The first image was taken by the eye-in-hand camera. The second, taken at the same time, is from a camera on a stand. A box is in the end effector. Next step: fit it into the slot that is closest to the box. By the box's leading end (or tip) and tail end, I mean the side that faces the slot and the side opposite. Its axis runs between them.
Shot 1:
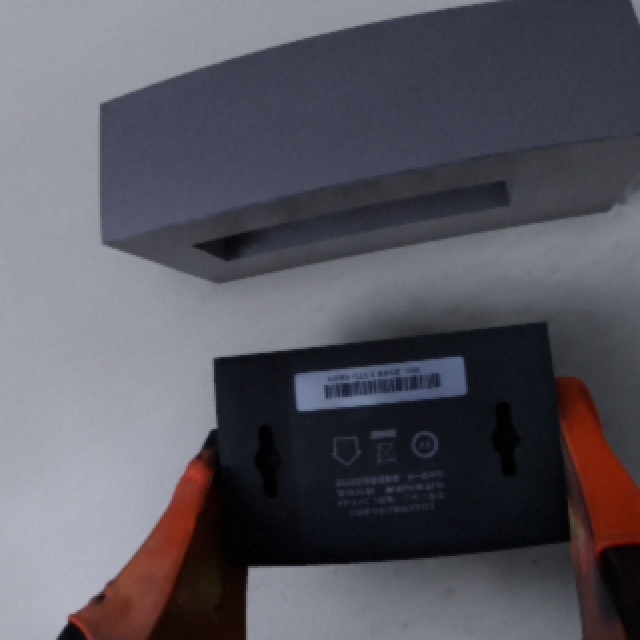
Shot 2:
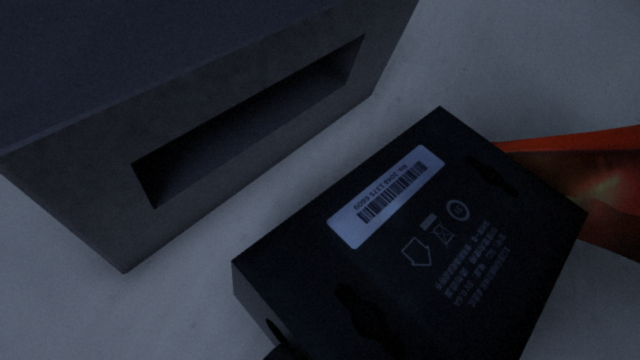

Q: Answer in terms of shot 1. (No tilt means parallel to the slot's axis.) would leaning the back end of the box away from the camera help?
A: yes

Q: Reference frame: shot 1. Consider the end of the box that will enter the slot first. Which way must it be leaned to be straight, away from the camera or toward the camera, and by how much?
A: Toward the camera, 5°

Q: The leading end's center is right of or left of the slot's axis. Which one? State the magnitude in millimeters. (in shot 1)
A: right, 2 mm

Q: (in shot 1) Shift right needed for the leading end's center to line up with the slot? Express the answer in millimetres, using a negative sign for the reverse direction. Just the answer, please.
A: -2

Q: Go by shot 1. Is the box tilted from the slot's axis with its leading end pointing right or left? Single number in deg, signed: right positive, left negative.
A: 4

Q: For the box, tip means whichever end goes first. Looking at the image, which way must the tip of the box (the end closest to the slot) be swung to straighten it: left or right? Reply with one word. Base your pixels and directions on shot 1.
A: left

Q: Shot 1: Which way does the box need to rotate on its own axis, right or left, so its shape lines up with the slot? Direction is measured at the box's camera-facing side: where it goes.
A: left

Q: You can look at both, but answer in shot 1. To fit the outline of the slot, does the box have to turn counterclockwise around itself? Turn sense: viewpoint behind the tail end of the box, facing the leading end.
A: yes

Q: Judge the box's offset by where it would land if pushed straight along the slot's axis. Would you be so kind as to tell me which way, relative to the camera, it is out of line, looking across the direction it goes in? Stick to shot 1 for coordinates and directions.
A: Away from the camera
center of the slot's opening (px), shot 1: (354, 221)
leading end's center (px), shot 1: (380, 347)
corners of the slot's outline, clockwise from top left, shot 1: (190, 245), (515, 178), (510, 205), (227, 261)
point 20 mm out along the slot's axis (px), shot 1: (366, 297)
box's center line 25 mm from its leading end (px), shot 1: (389, 445)
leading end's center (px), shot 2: (350, 187)
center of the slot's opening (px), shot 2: (271, 111)
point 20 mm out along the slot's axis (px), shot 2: (318, 155)
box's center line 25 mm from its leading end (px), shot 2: (417, 249)
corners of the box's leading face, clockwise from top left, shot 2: (230, 260), (439, 105), (410, 150), (233, 294)
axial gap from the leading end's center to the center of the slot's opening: 33 mm
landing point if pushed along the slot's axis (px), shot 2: (273, 116)
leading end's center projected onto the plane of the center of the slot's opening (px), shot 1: (361, 223)
